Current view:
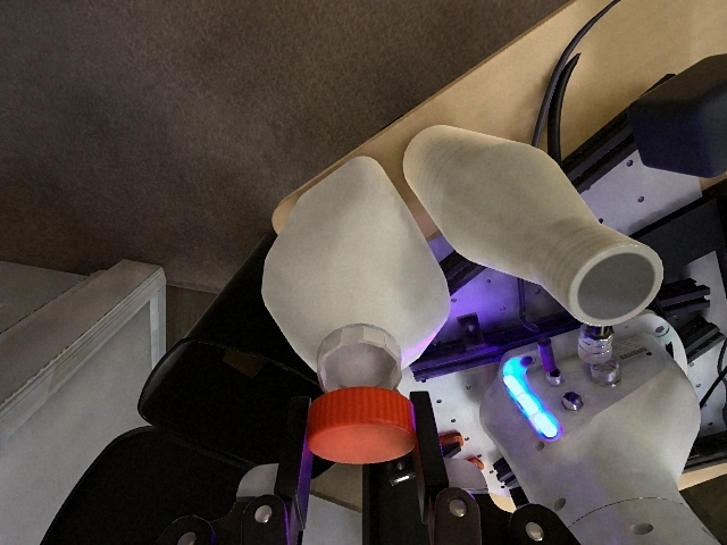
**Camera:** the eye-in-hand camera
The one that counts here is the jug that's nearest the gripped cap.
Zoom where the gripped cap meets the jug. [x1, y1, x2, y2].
[270, 280, 460, 470]
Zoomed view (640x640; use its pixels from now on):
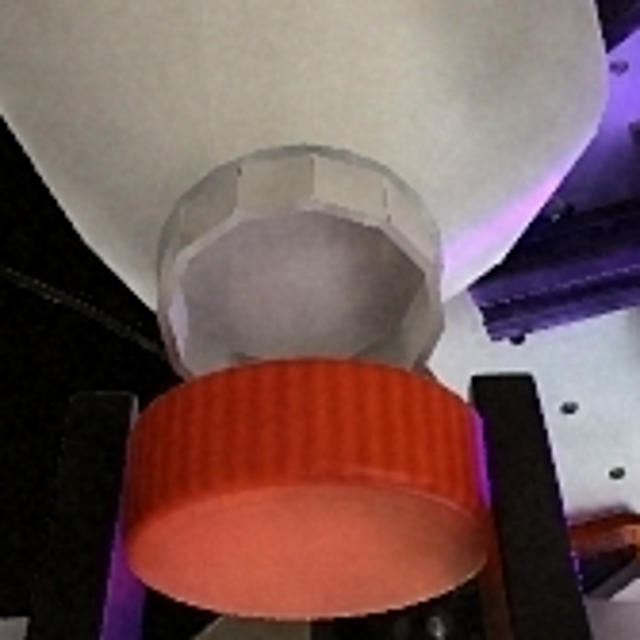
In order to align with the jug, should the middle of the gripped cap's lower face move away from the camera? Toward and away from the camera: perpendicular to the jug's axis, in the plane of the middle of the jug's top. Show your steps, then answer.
Leading end at x=307, y=438, jug at x=302, y=320
Gap along the axis ≈ 11.5 mm
Pushed straight on, it lands at x=305, y=364
Its miss has a component of 44.7 px away from the camera
Scale that way ≈ 6.51 px/mm
Offset = 44.7 / 6.51 = 6.9 mm
Answer: no
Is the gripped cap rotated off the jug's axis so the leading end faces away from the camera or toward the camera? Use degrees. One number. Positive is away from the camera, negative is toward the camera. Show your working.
Leading end at x=307, y=438
10 mm back along its center line: x=308, y=529
If it were straight, that would be at x=308, y=511
The difference has a component of 22.7 px away from the camera
At about 6.79 px/mm, that's 22.7 / 6.79 = 3.3 mm
Its rear end leans asin(3.3 / 10) = 19° that way, so its leading end points toward the camera
Answer: -19
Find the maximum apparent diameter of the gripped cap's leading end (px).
355
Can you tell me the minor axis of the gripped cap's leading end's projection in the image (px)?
158
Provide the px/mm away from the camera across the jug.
6.6
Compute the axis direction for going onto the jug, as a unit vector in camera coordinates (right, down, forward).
[-0.02, -0.42, 0.91]
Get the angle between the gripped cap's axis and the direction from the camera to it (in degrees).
65
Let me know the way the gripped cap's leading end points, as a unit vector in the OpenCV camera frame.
[-0.02, -0.70, 0.71]
